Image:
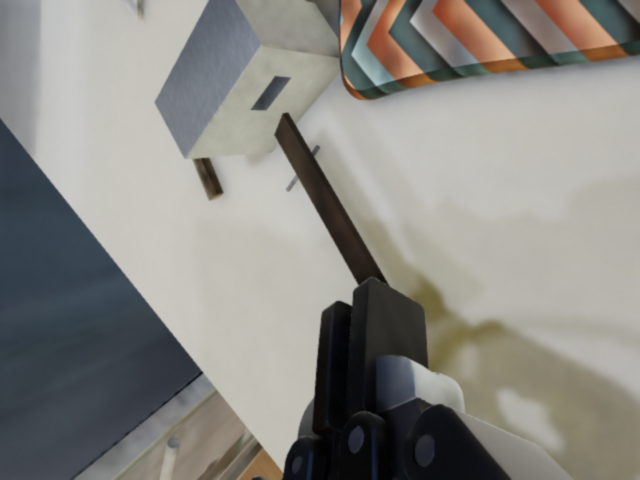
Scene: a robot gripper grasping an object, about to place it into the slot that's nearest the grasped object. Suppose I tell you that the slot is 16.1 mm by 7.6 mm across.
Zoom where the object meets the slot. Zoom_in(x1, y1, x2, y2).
zoom_in(200, 30, 390, 220)
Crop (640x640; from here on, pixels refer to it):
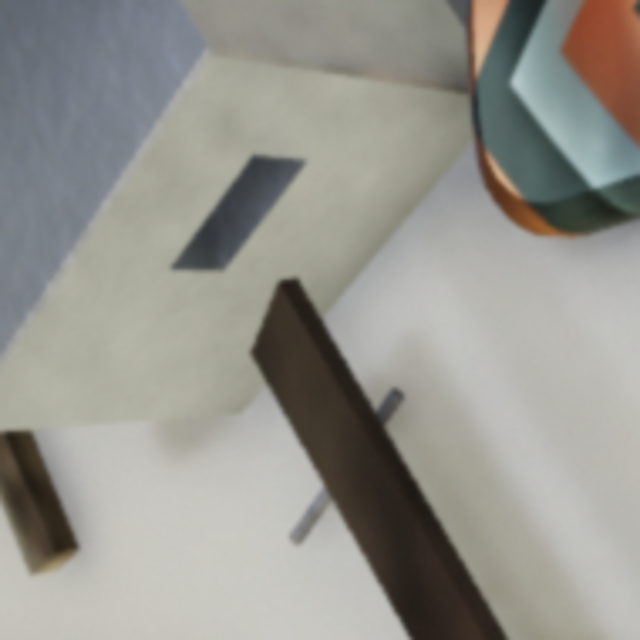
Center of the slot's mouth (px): [237, 216]
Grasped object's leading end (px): [271, 313]
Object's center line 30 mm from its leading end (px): [418, 567]
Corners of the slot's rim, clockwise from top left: [252, 155], [308, 160], [223, 271], [168, 270]
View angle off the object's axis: 62°
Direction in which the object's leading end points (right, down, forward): [-0.48, -0.85, 0.23]
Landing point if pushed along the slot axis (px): [221, 229]
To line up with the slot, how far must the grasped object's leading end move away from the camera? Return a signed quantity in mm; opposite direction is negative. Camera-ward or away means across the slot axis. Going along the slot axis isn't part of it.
-0.5
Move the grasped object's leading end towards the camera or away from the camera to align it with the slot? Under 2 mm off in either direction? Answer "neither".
neither
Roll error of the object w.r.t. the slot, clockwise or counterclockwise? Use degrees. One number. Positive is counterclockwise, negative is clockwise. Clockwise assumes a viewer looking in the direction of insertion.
17
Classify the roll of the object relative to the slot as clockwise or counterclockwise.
Counterclockwise
